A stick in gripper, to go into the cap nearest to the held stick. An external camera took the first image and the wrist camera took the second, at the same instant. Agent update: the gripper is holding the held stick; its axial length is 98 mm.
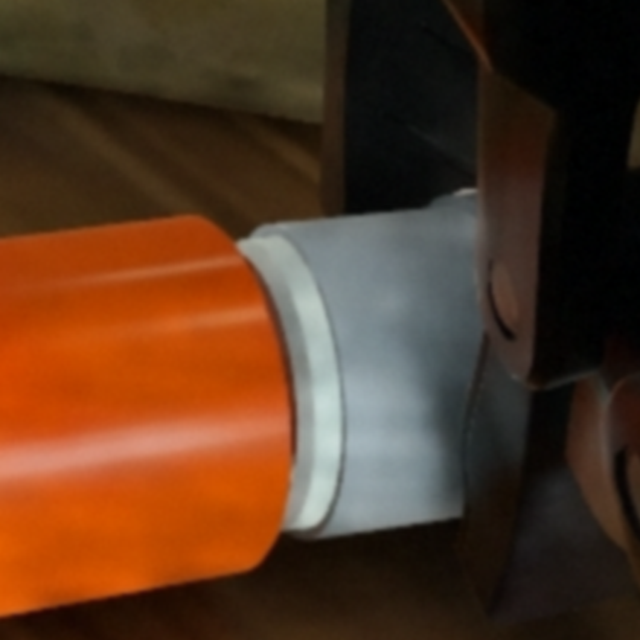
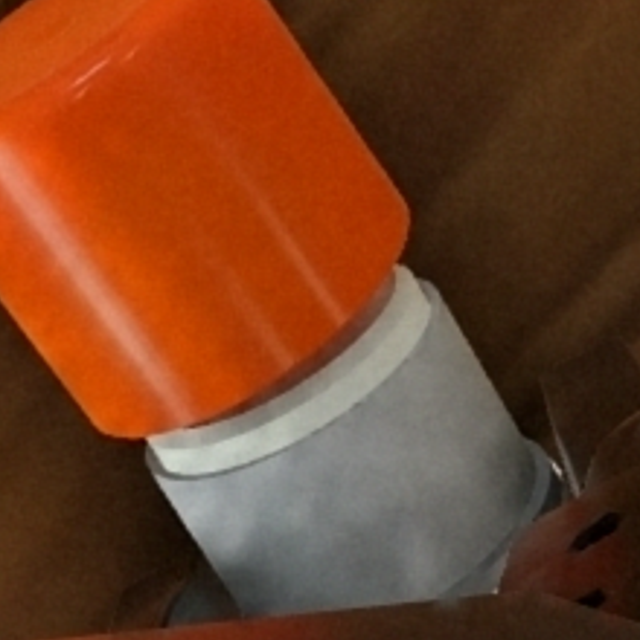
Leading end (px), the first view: (245, 387)
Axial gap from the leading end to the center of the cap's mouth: 0.3 cm
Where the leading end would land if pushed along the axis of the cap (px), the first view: (214, 392)
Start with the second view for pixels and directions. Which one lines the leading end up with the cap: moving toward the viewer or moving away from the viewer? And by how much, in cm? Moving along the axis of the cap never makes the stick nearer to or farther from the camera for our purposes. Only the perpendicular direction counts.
0.0 cm
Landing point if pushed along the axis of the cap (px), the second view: (249, 312)
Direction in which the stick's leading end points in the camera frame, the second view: [-0.49, -0.82, -0.30]
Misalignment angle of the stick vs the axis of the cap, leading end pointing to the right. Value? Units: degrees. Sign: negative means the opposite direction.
4.0
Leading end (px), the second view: (269, 339)
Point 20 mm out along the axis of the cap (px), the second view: (398, 515)
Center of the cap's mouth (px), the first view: (213, 393)
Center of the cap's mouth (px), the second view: (250, 311)
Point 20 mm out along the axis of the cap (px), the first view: (442, 356)
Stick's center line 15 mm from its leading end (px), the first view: (423, 364)
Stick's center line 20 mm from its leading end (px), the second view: (402, 555)
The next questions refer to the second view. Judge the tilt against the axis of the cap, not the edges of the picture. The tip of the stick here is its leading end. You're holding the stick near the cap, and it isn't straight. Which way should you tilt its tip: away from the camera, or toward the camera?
toward
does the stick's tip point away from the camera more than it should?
yes
